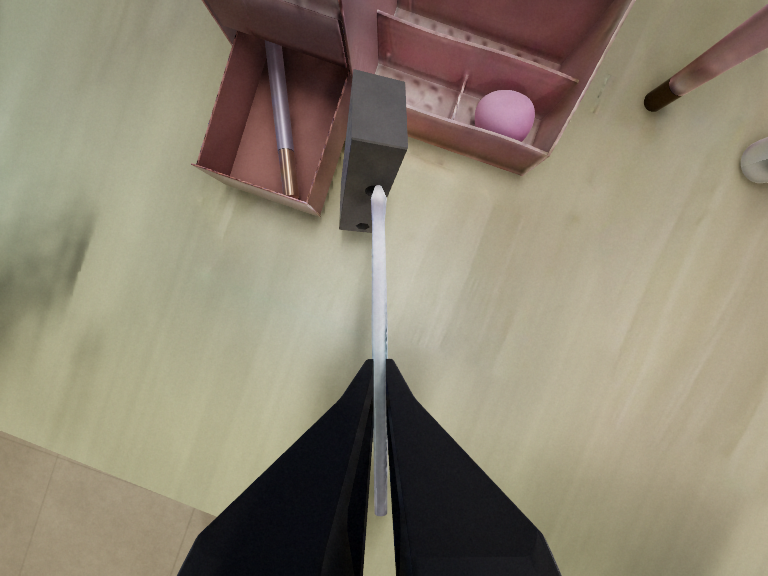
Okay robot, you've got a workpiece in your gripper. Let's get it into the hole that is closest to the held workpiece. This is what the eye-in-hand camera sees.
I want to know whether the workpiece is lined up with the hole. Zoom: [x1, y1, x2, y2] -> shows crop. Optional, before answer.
[320, 160, 420, 260]
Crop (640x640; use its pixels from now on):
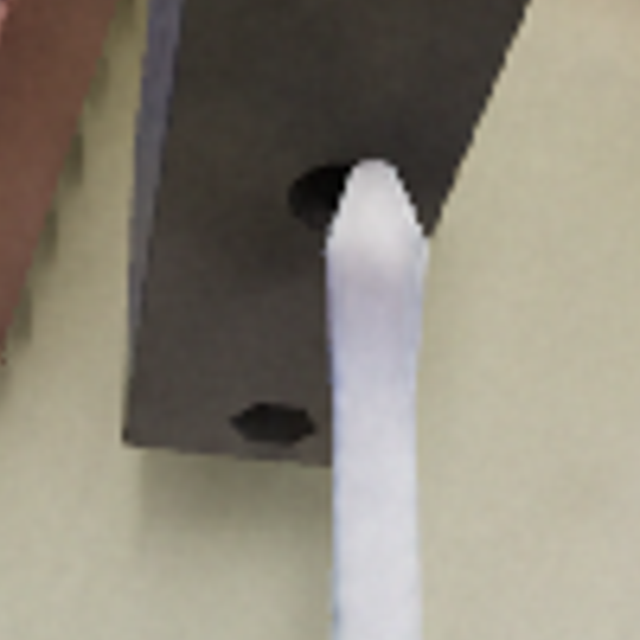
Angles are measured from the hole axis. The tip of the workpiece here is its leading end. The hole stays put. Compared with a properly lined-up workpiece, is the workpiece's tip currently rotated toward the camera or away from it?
The tip is rotated 4° away from the camera.
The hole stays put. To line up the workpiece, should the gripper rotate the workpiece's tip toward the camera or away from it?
Rotate the tip 4° toward the camera.
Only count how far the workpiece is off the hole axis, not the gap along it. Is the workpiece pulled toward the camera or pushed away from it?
pulled
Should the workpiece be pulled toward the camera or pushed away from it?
pushed
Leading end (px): [373, 176]
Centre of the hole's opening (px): [346, 200]
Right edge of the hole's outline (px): [405, 201]
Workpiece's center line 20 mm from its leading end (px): [374, 371]
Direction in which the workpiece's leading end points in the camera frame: [-0.01, -0.95, 0.32]
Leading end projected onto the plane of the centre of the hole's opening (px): [373, 152]
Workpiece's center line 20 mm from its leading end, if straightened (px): [374, 381]
